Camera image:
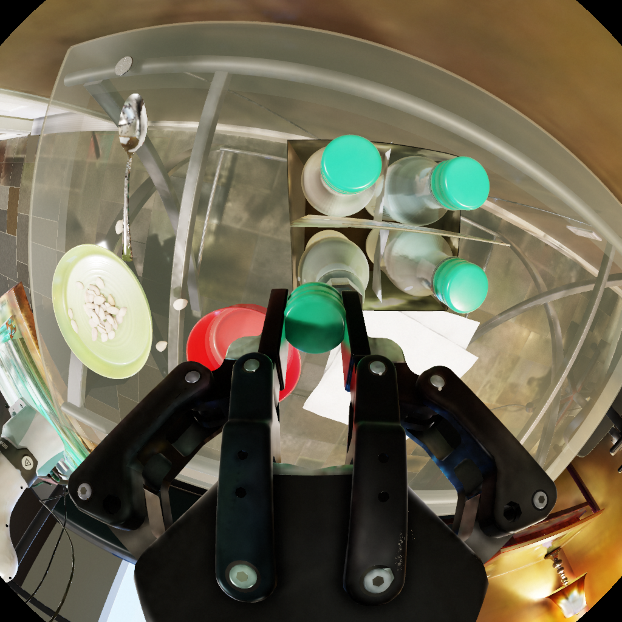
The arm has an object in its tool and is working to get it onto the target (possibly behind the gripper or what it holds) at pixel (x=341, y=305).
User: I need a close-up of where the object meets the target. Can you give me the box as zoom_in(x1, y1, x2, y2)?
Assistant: zoom_in(220, 230, 390, 400)
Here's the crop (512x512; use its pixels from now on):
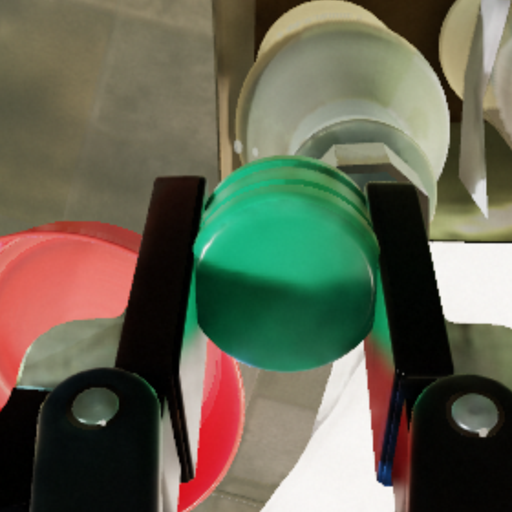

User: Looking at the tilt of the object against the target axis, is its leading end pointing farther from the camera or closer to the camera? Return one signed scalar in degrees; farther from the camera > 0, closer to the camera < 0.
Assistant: -3

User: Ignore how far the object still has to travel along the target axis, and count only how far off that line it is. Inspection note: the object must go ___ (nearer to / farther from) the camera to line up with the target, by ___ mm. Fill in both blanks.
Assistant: Farther from, 2.0 mm

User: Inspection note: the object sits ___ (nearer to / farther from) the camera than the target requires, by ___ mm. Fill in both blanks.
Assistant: Nearer to, 2.0 mm

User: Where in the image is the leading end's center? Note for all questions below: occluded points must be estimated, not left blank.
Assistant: (288, 239)

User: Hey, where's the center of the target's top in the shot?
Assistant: (366, 225)

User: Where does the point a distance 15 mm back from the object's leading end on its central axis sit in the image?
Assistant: (286, 286)

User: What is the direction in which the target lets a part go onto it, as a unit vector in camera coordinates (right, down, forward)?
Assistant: [0.02, -0.34, 0.94]

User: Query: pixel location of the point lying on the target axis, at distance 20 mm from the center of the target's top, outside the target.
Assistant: (379, 276)

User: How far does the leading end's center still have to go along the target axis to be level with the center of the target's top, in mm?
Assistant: 7.0 mm

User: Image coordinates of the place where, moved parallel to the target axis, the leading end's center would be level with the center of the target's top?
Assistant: (288, 223)
